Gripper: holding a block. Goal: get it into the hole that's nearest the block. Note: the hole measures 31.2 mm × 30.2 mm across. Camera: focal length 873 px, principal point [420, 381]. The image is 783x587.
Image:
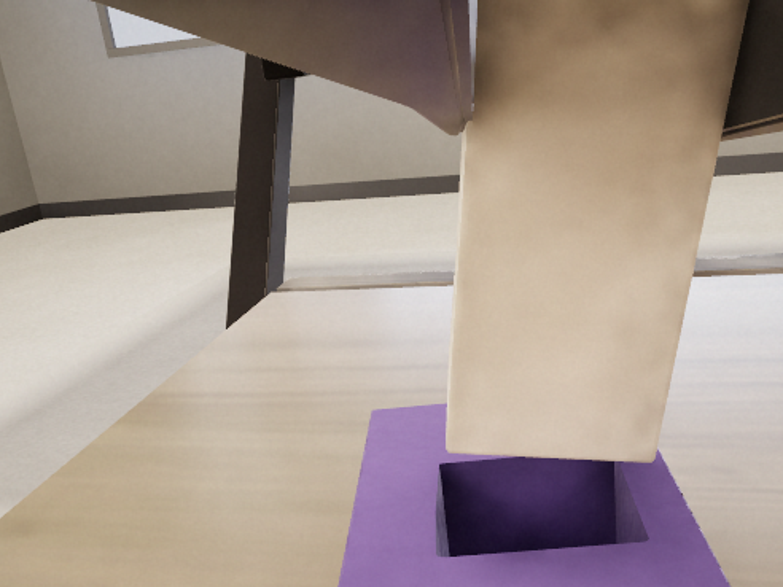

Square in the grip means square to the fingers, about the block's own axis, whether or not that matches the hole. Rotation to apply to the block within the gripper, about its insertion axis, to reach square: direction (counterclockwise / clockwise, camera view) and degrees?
counterclockwise, 2°
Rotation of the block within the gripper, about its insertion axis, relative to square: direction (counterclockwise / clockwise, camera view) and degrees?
clockwise, 2°
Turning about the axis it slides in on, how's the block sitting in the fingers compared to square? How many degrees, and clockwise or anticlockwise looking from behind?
2 degrees clockwise
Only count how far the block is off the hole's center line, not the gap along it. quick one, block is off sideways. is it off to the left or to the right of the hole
to the right
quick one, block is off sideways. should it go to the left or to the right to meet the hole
to the left
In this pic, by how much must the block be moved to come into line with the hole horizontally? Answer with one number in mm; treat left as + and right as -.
+2.3 mm
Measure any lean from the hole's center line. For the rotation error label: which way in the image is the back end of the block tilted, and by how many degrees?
Right, 10°
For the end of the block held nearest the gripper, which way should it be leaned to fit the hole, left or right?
left
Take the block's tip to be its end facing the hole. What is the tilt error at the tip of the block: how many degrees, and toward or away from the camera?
6° away from the camera
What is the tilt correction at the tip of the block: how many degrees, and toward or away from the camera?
6° toward the camera
